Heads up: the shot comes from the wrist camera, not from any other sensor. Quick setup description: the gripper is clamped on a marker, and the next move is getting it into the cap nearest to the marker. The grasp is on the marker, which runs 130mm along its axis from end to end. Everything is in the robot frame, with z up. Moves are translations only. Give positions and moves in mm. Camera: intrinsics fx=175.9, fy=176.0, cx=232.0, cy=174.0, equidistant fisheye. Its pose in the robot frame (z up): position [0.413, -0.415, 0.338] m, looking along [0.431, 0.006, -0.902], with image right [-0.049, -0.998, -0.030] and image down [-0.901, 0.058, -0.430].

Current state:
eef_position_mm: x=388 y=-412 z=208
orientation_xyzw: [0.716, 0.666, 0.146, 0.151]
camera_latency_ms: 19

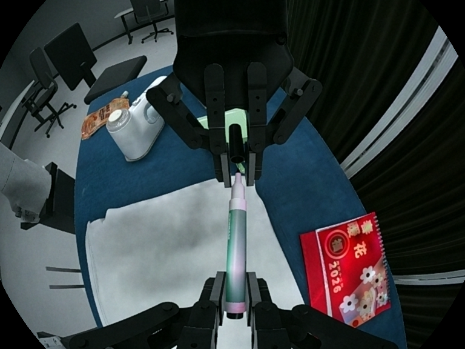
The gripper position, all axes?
x=388 y=-412 z=208
